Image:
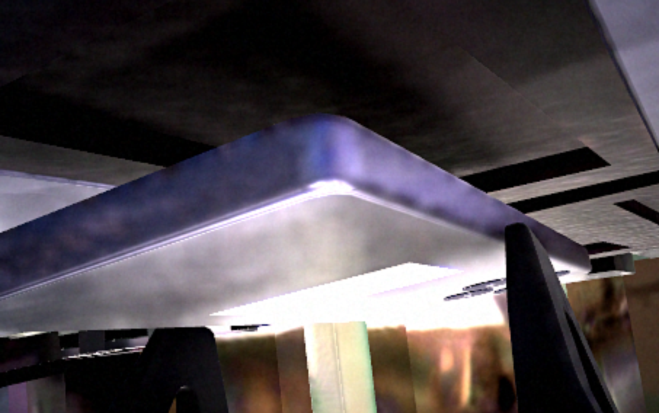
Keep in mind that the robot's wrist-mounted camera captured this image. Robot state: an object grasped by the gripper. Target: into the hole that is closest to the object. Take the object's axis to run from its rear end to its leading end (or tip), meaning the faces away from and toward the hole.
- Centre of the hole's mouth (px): (381, 150)
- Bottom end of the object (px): (365, 256)
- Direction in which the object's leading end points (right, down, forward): [-0.18, -0.96, 0.20]
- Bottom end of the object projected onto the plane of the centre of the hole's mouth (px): (351, 148)
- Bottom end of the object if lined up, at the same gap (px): (395, 254)
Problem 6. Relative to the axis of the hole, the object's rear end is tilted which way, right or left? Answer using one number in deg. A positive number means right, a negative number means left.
+3.5
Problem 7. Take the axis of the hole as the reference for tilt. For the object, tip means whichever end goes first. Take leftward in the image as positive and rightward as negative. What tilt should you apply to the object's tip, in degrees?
-3.5°
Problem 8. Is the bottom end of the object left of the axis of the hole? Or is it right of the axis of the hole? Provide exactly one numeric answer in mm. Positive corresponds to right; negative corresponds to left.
-7
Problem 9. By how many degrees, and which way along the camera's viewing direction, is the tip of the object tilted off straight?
3.6° away from the camera
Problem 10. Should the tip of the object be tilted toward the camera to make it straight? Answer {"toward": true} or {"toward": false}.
{"toward": true}
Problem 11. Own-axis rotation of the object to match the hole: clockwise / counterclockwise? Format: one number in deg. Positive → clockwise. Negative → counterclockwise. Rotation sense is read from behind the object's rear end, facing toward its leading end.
-4.4
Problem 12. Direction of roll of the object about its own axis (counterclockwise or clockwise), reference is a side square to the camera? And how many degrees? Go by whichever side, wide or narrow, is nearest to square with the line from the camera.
Counterclockwise, 25.8°
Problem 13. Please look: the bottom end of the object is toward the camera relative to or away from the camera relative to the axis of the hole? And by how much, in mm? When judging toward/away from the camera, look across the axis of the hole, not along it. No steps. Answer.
Toward, 5 mm
